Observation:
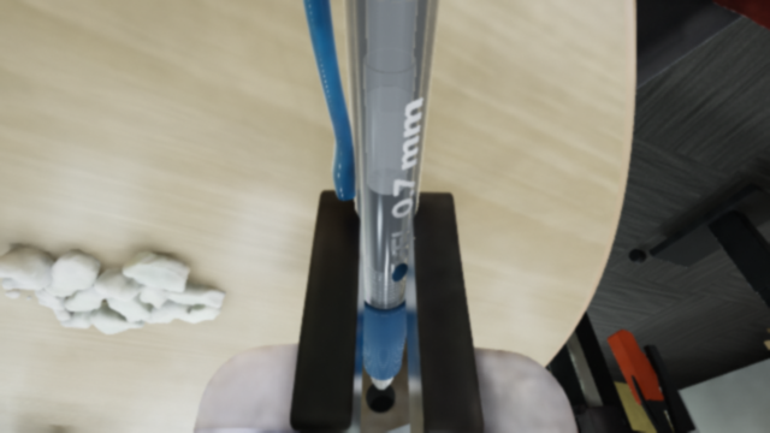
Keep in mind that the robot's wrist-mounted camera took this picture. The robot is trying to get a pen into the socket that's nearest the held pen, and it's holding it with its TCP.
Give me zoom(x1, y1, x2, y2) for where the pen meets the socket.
zoom(330, 300, 460, 430)
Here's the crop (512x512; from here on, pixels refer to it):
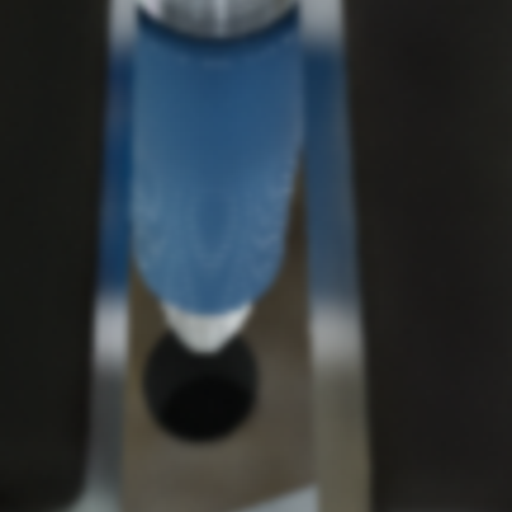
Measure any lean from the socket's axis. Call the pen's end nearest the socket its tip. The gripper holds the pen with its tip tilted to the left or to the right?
The tip is tilted to the left.
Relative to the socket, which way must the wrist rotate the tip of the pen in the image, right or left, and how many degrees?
Right, 3.3 degrees
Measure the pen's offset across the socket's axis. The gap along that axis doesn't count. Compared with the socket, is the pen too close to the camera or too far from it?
Too far
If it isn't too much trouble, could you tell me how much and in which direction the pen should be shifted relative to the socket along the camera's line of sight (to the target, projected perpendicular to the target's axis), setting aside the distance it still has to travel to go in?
3.0 mm toward the camera
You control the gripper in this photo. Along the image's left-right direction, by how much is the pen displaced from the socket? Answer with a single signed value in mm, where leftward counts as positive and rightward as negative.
-1.1 mm
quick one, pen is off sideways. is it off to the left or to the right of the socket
to the right
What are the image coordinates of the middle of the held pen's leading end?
(205, 329)
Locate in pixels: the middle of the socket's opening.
(200, 380)
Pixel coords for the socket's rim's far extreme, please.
(190, 322)
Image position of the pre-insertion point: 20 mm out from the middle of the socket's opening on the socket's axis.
(183, 289)
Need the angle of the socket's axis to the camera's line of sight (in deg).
17.6
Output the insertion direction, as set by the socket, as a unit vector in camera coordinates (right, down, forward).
[0.05, 0.66, 0.75]
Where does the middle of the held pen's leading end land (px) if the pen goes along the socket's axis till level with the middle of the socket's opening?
(207, 340)
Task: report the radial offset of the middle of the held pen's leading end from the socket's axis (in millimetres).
3.2
